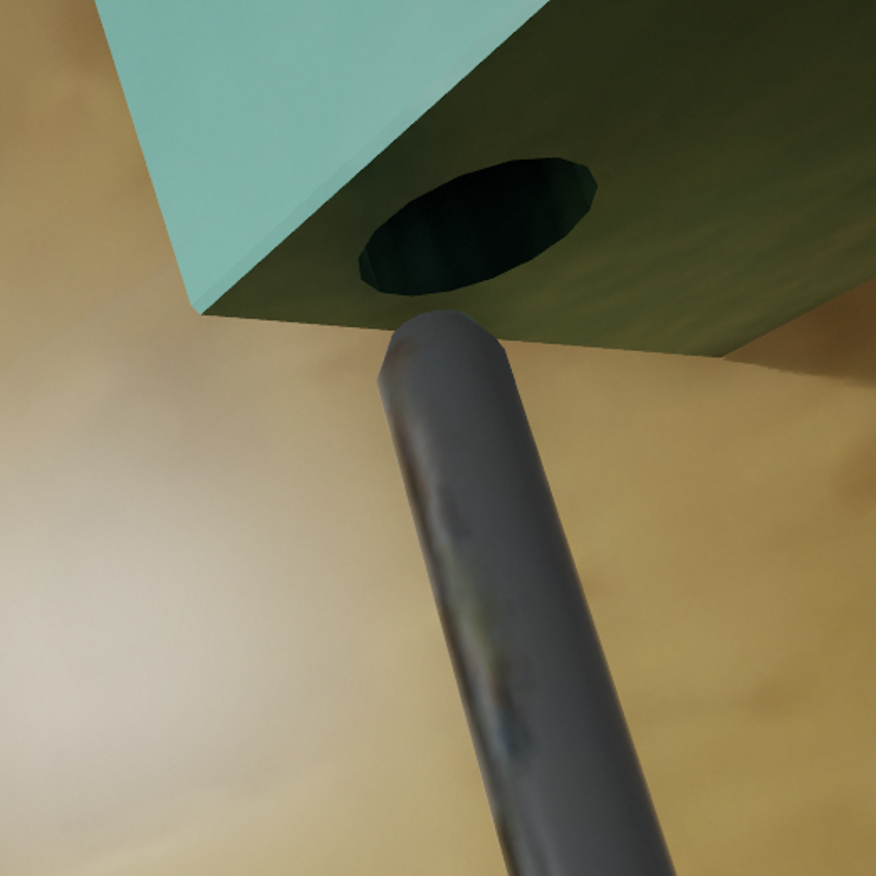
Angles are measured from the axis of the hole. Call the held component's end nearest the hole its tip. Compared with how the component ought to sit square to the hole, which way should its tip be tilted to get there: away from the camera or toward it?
Toward it

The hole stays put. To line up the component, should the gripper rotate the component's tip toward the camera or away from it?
Rotate the tip 16° toward the camera.

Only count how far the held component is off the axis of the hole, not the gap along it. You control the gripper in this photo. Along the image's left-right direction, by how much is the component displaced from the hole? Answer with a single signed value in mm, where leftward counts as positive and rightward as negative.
+4.0 mm

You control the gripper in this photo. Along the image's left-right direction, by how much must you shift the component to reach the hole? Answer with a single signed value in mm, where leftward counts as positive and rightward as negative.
-4.0 mm

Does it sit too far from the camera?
Yes.
